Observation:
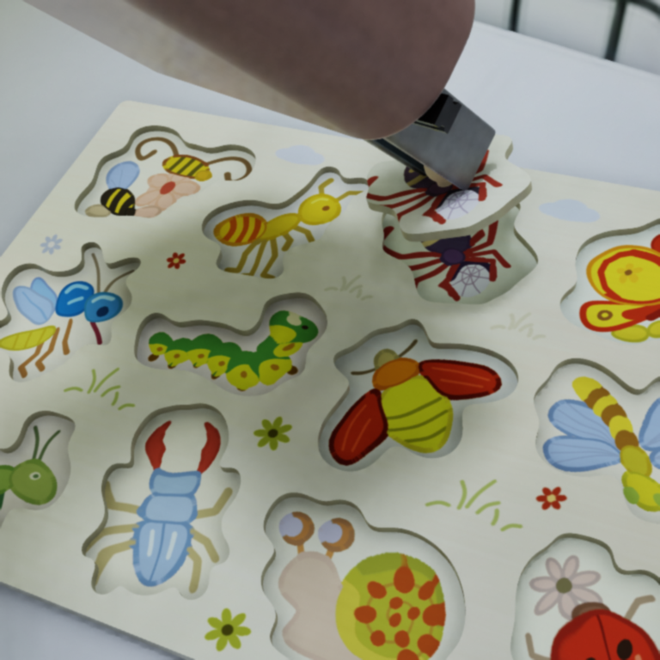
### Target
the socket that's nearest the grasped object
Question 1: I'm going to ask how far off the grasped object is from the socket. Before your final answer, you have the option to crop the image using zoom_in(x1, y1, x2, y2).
zoom_in(330, 60, 620, 350)
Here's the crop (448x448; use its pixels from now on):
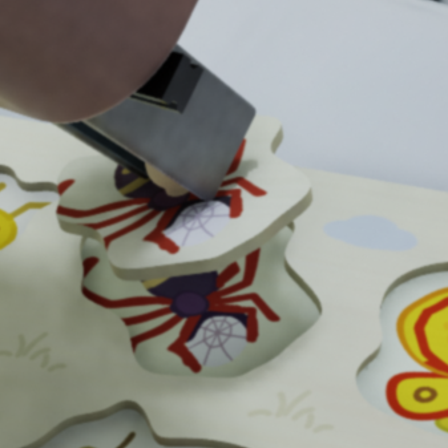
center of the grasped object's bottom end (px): (176, 196)
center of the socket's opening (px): (195, 277)
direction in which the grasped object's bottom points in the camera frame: [0.29, 0.72, 0.63]
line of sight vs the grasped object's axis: 58°
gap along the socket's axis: 29.6 mm
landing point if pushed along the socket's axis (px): (177, 281)
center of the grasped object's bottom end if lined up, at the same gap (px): (196, 192)

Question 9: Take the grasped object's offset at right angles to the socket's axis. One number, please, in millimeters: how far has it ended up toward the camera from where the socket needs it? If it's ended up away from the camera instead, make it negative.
+1.2 mm

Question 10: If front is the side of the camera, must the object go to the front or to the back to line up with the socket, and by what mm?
To the back, 1.2 mm.

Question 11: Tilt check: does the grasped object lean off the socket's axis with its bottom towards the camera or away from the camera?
towards

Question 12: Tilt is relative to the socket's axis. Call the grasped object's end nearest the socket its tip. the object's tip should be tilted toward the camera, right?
no

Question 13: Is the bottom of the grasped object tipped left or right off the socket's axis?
right

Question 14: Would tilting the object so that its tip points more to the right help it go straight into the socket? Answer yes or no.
no
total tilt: 16°
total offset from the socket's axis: 4.8 mm
